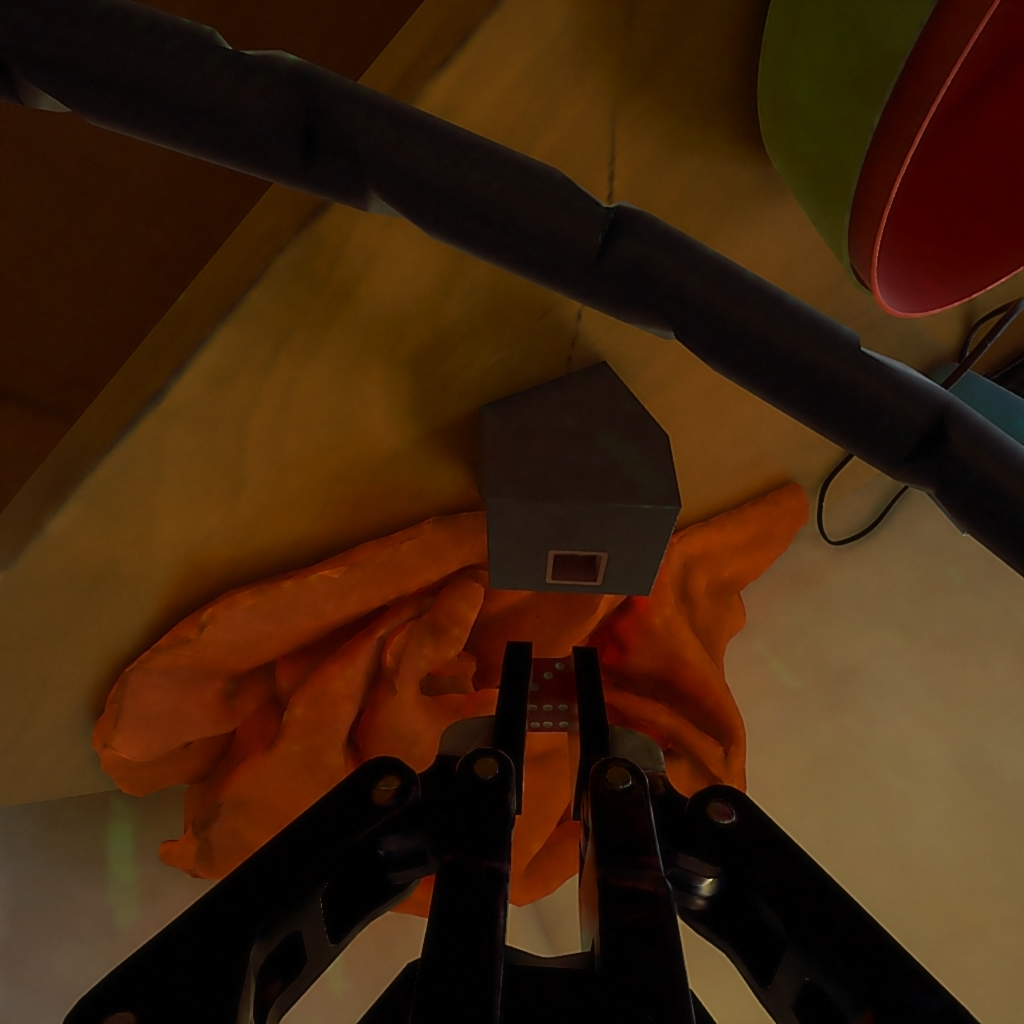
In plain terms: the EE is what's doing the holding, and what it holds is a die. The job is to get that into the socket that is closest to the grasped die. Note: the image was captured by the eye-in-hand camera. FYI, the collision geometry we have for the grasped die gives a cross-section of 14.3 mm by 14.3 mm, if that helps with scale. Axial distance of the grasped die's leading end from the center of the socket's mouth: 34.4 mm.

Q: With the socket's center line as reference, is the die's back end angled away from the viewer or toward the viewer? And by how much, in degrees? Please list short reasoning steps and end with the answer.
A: If it were straight, the die would be seen about 65° from end-on
It's seen about 50° from end-on
Its back end leans 65 - 50 = 15° toward the viewer, so its leading end points away from the viewer
=> Toward, 15 degrees
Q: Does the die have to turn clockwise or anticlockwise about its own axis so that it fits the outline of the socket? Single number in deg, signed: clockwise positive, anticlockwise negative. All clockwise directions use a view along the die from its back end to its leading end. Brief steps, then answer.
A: Across its leading end, its midline runs from x=523, y=673 to x=573, y=673
Matched to the socket, that would run from x=523, y=672 to x=573, y=675
So it's rolled about 6° anticlockwise
=> +6
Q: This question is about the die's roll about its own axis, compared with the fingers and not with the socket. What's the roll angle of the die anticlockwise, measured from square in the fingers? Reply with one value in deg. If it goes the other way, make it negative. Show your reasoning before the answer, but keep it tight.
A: Across its leading end, its midline runs from x=523, y=673 to x=573, y=673
Square in the fingers, that would run from x=523, y=672 to x=573, y=675
So it's rolled about 6° anticlockwise
=> +6
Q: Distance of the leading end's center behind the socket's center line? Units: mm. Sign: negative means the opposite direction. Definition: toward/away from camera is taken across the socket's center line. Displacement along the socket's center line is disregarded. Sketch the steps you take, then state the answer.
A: Leading end at x=548, y=673, socket at x=575, y=568
Gap along the axis ≈ 34.4 mm
Pushed straight in, it lands at x=549, y=572
Its miss has a component of 4.5 px away from the viewer
Scale that way ≈ 1.78 px/mm
Offset = 4.5 / 1.78 = 2.5 mm
=> +2.5
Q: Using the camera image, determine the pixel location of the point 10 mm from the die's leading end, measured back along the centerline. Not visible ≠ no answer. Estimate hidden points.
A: x=548, y=703
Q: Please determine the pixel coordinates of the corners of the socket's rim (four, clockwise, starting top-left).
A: x=553, y=553, x=602, y=555, x=596, y=582, x=550, y=580
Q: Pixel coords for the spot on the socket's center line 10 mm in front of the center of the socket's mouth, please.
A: x=576, y=595
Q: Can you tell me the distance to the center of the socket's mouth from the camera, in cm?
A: 18.6 cm
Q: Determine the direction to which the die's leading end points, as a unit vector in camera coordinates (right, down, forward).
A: [0.06, -0.57, 0.82]
